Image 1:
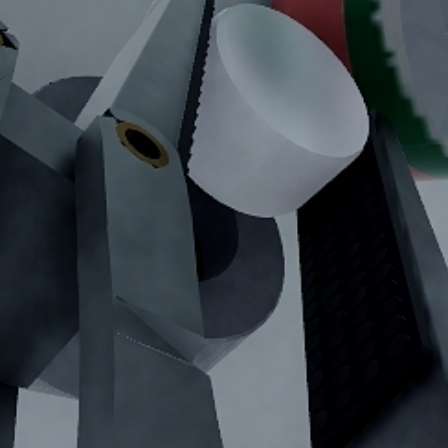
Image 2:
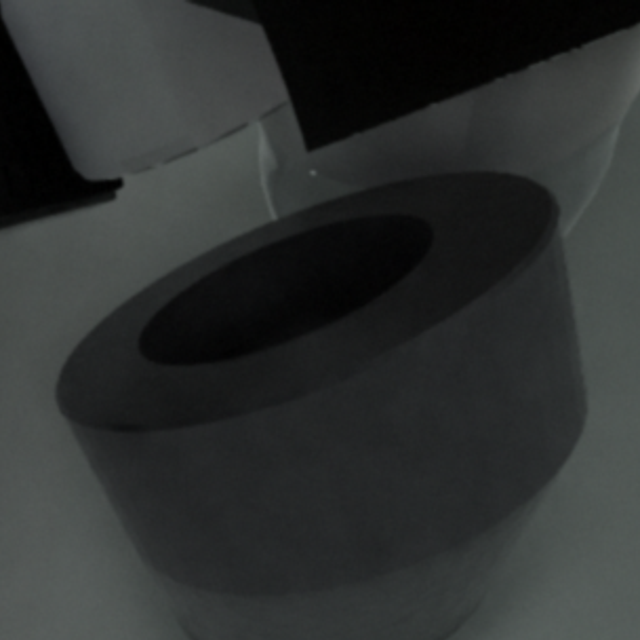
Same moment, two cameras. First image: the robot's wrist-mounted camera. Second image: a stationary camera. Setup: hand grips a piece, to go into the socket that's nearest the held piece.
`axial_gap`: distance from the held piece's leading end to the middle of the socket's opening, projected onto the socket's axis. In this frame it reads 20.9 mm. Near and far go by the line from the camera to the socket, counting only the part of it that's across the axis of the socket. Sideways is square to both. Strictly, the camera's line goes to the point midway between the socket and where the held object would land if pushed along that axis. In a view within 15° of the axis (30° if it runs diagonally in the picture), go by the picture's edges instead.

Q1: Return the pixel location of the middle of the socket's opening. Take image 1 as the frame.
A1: (159, 197)
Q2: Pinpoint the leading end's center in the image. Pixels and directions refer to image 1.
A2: (230, 141)
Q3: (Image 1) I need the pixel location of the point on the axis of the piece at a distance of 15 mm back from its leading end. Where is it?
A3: (283, 90)
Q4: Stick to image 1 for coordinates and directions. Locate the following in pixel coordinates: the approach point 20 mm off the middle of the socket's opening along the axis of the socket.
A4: (223, 132)
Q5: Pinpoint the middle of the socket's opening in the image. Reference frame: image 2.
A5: (275, 285)
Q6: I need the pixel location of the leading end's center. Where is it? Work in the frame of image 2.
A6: (221, 109)
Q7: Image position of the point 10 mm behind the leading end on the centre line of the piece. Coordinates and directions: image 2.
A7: (184, 7)
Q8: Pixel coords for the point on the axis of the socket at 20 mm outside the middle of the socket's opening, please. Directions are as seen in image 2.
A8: (216, 118)
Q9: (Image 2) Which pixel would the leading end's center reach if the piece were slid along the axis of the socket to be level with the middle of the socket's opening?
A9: (283, 290)
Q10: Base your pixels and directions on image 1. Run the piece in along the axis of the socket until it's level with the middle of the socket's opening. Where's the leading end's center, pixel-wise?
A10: (163, 210)
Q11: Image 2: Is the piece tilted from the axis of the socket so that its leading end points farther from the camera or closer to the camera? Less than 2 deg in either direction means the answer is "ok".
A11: farther
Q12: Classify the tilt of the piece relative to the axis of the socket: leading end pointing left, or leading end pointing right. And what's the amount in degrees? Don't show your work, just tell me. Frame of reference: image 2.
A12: right, 1 deg
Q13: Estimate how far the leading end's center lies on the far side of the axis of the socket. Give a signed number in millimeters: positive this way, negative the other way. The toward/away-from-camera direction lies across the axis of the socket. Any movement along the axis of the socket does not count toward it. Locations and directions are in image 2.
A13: -2.8
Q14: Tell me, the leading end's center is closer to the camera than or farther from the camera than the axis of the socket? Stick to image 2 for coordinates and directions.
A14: closer
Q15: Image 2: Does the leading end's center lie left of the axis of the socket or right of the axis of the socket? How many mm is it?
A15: right, 0.7 mm
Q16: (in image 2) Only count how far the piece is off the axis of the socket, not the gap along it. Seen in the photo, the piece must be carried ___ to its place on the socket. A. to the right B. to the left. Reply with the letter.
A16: B
